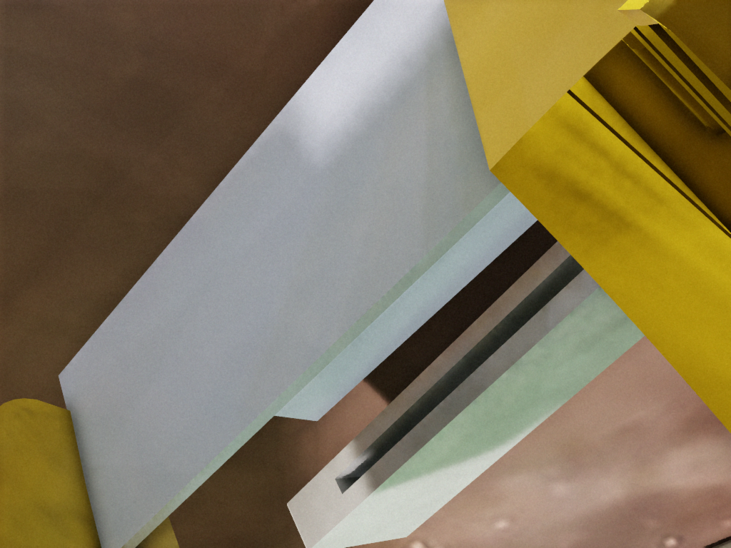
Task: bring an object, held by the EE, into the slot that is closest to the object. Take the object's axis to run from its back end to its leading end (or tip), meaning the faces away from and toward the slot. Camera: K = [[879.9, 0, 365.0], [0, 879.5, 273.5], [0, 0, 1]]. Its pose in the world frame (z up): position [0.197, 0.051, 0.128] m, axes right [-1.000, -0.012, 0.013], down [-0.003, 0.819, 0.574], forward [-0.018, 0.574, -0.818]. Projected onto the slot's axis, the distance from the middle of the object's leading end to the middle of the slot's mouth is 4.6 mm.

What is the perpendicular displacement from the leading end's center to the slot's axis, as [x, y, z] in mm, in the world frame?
[0.8, 6.7, 5.2]
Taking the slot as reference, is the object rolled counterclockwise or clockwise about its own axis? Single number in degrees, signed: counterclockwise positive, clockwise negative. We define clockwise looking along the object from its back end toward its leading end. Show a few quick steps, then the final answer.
Across its leading end, its midline runs from [315, 416] to [647, 111]
Matched to the slot, that would run from [316, 420] to [643, 108]
So it's rolled about 1° clockwise
Answer: -1
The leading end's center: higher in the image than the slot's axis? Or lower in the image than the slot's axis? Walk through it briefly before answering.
Leading end at [461, 281], slot at [477, 355]
Gap along the axis ≈ 4.6 mm
Pushed straight in, it lands at [484, 285]
Its miss has a component of 70.4 px up in the image
Scale that way ≈ 8.28 px/mm
Offset = 70.4 / 8.28 = 8.5 mm
Answer: Higher
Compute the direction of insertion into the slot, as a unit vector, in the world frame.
[-0.69, 0.50, -0.53]
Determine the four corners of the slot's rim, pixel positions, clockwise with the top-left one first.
[334, 478], [649, 180], [662, 195], [342, 494]
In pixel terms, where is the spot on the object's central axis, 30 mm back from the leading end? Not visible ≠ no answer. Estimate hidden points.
[273, 226]
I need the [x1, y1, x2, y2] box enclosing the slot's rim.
[334, 180, 662, 494]
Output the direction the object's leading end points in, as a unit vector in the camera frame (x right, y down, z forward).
[0.66, 0.18, 0.73]
